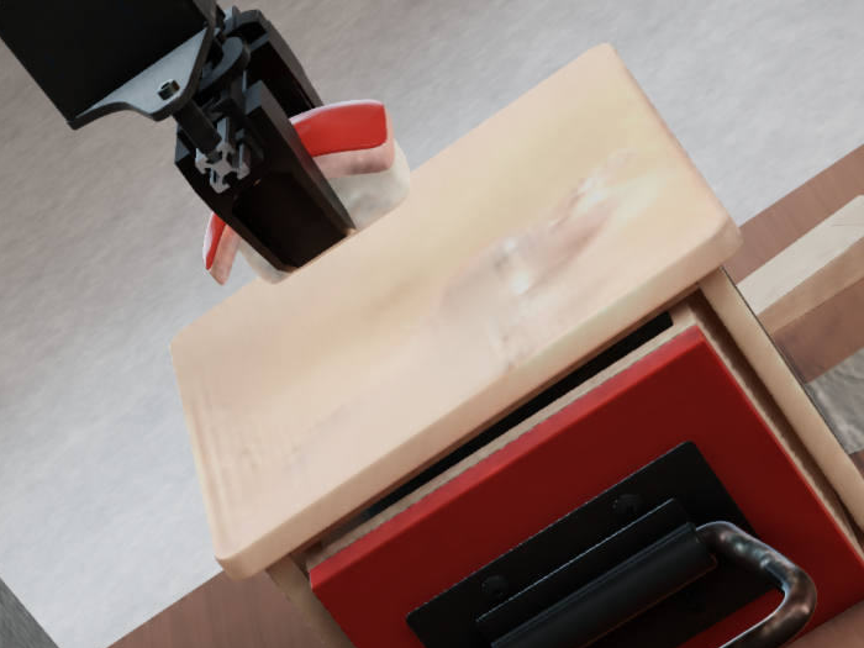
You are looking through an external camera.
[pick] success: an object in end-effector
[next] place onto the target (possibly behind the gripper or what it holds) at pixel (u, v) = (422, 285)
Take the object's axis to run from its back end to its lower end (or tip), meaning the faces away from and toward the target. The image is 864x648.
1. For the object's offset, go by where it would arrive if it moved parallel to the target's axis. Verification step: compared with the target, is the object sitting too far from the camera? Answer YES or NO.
YES
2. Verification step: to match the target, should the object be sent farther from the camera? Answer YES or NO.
NO
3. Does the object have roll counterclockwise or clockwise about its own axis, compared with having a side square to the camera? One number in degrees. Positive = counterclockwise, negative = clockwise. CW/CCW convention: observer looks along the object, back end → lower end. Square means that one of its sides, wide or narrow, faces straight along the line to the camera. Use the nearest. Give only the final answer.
-13
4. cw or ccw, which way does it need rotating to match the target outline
ccw
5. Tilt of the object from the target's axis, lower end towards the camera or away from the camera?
towards
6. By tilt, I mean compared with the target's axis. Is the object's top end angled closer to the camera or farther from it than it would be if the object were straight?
It's angled farther from the camera.
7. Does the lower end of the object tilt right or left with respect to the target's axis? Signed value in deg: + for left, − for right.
-1
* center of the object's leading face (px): (340, 227)
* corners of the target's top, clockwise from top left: (164, 339), (606, 35), (733, 220), (215, 568)
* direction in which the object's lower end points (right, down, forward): [0.58, 0.71, 0.40]
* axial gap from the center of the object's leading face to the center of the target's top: 26.7 mm
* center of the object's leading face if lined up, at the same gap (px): (368, 210)
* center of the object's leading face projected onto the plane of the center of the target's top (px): (394, 301)
